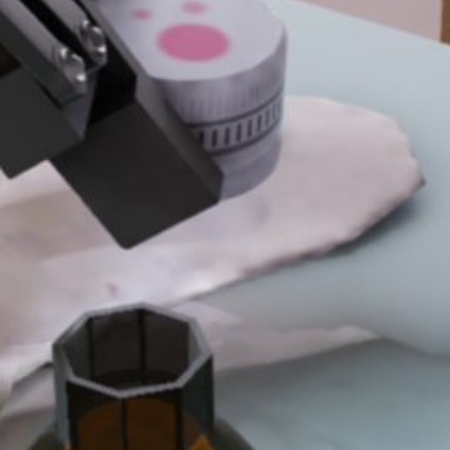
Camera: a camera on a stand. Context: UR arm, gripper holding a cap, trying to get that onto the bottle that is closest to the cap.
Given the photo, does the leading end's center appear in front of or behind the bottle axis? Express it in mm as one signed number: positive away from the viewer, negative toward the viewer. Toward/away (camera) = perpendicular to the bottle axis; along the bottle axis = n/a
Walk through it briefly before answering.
Leading end at (174, 144), bottle at (130, 348)
Gap along the axis ≈ 36.4 mm
Pushed straight on, it lands at (180, 359)
Its miss has a component of 12.0 px toward the viewer
Scale that way ≈ 4.07 px/mm
Offset = 12.0 / 4.07 = 2.9 mm
Answer: -2.9
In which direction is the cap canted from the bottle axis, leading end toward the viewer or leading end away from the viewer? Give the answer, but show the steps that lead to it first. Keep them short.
Leading end at (174, 144)
10 mm back along its center line: (177, 81)
If it were straight, that would be at (172, 80)
The difference has a component of 1.3 px toward the viewer
At about 3.77 px/mm, that's 1.3 / 3.77 = 0.3 mm
Its rear end leans asin(0.3 / 10) = 2° that way, so its leading end points away from the viewer
Answer: away
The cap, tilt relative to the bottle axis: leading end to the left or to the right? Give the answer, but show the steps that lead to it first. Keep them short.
Leading end at (174, 144)
10 mm back along its center line: (177, 81)
If it were straight, that would be at (172, 80)
The difference has a component of 5.1 px to the right
At about 7.48 px/mm, that's 5.1 / 7.48 = 0.7 mm
Its rear end leans asin(0.7 / 10) = 4° that way, so its leading end points to the left
Answer: left
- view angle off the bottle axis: 54°
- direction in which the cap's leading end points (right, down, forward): [-0.04, 0.78, 0.63]
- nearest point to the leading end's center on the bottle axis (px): (121, 135)
